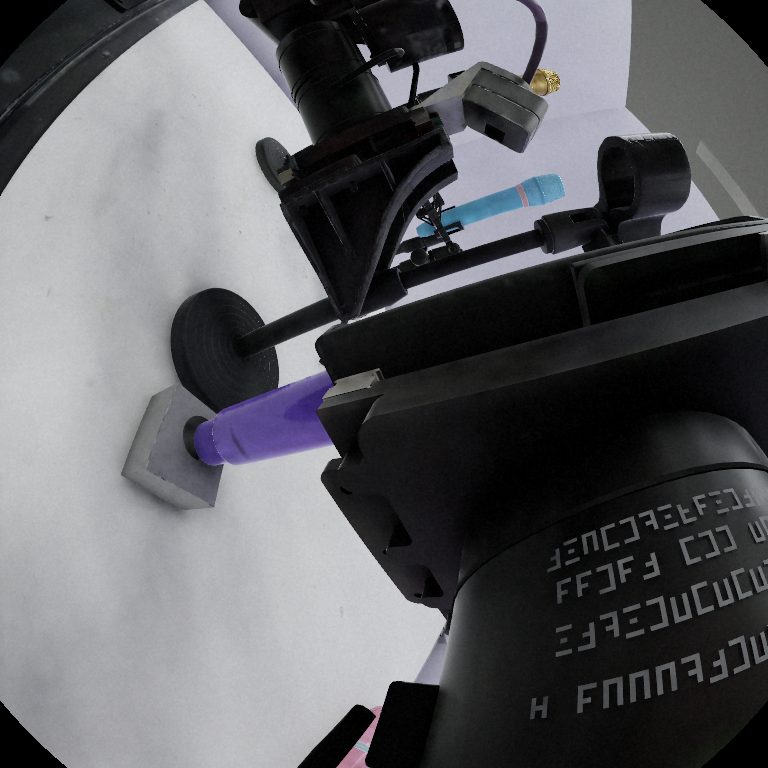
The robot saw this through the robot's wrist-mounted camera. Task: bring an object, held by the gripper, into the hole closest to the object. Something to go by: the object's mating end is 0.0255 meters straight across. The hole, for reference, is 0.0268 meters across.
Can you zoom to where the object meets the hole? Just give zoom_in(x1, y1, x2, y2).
zoom_in(140, 360, 320, 540)
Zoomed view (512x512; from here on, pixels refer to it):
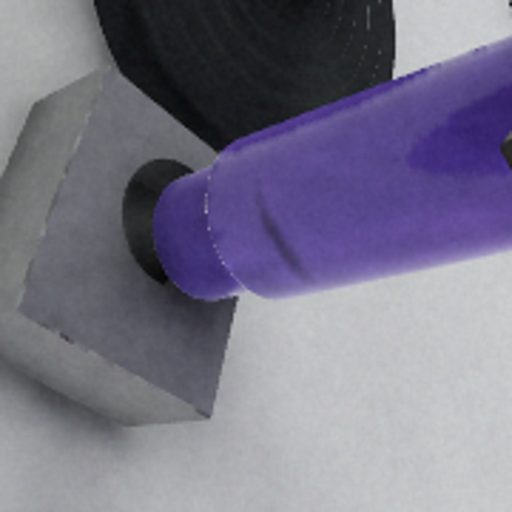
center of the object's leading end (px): (198, 238)
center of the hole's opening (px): (174, 223)
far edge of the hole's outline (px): (218, 210)
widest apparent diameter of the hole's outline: 134 px
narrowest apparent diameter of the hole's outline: 97 px
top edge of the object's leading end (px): (180, 177)
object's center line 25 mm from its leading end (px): (282, 213)
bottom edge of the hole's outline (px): (193, 287)
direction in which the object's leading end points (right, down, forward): [-0.91, 0.28, 0.30]
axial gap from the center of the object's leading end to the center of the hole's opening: 4 mm
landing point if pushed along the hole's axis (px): (185, 242)

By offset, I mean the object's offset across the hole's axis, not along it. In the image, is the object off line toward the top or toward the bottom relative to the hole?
Toward the bottom

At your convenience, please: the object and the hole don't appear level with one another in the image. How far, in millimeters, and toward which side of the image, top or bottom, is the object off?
Toward the bottom, 4 mm

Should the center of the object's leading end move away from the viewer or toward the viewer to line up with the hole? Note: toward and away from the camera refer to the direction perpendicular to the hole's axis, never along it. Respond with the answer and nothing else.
toward

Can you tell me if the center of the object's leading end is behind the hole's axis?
yes
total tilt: 0.4°
